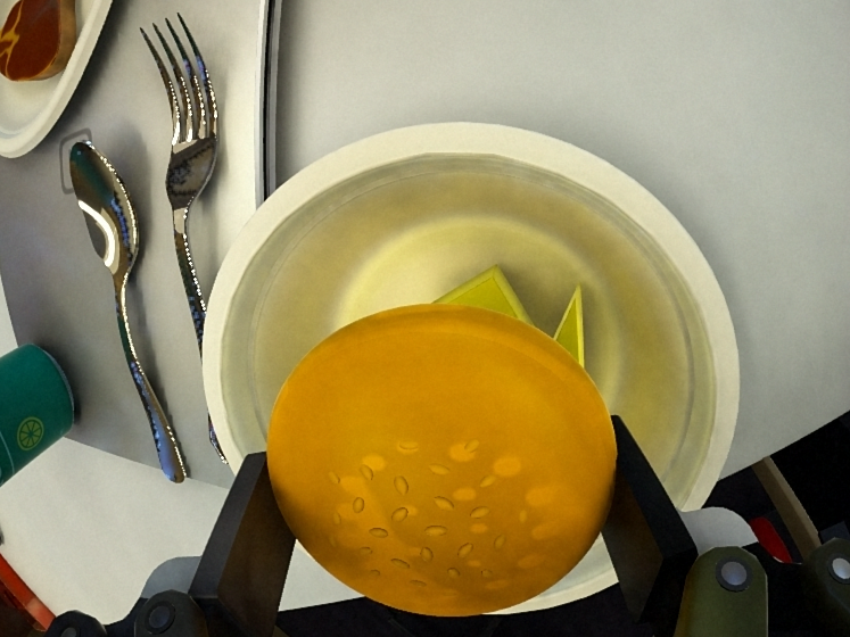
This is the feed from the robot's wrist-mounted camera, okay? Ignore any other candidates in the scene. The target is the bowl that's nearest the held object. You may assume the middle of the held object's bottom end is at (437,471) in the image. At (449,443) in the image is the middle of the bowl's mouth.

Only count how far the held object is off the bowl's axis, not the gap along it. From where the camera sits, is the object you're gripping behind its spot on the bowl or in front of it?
In front
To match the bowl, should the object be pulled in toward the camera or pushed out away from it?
Pushed out
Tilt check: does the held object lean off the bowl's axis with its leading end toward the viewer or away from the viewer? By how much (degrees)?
away, 6°
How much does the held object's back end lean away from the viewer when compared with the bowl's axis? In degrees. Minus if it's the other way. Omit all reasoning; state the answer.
-6
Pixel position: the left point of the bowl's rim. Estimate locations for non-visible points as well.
(218,373)
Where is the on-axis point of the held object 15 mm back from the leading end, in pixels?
(423,516)
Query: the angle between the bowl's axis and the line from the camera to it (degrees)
35°
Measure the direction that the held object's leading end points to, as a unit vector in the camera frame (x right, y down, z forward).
[0.20, -0.38, 0.90]
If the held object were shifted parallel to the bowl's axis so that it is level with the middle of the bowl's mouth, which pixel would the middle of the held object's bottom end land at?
(455,411)
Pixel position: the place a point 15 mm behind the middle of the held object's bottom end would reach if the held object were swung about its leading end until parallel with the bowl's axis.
(422,523)
